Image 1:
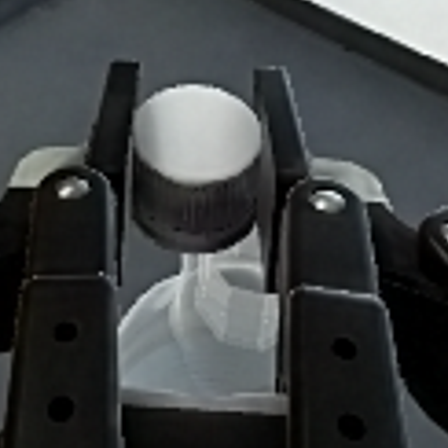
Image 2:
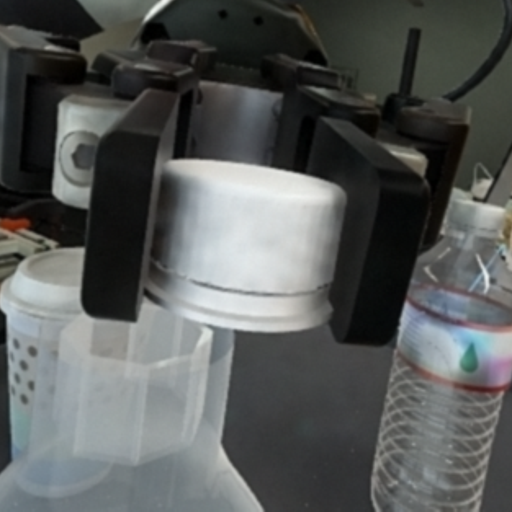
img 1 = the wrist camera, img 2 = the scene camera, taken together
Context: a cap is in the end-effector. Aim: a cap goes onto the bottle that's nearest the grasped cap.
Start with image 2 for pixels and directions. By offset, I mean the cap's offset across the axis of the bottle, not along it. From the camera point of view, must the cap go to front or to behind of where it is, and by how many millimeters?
To behind, 3.7 mm
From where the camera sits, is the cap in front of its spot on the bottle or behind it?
in front
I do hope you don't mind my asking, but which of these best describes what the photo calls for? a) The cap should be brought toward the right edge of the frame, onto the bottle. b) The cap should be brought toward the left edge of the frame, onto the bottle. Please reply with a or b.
b
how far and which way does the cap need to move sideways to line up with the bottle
12.8 mm left
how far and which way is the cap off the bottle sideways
12.8 mm right
